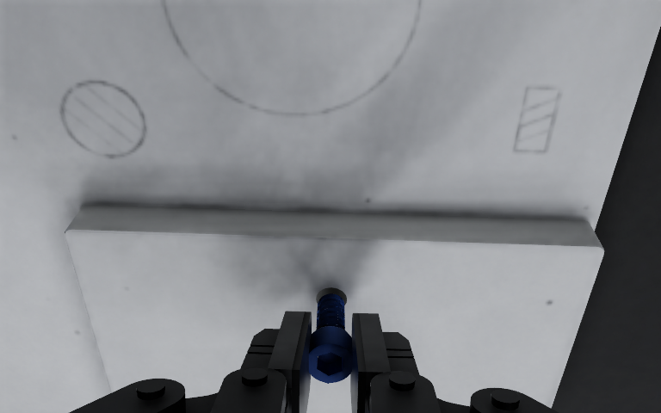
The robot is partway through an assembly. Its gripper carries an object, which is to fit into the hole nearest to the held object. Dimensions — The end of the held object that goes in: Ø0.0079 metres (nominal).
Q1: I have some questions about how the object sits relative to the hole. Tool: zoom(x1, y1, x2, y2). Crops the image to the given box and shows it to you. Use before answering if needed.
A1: zoom(250, 250, 400, 400)
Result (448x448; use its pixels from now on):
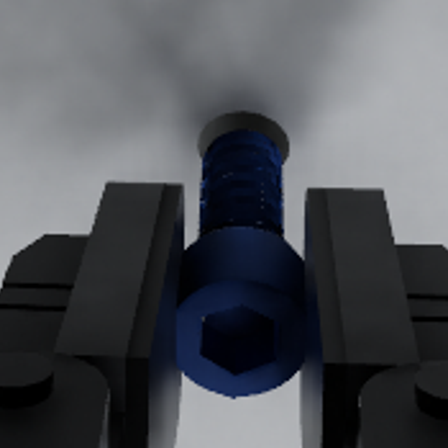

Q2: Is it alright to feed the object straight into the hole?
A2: No. Tilt the object's rear end 10.9° away from the camera, pivoting on its leading end. Then guide it straight in.
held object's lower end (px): (242, 160)
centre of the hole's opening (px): (243, 147)
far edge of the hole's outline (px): (241, 180)
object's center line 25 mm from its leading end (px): (239, 319)
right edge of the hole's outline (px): (288, 149)
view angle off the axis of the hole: 42.8°
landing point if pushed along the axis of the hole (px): (243, 147)
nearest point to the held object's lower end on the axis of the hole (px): (242, 160)
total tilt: 11.0°
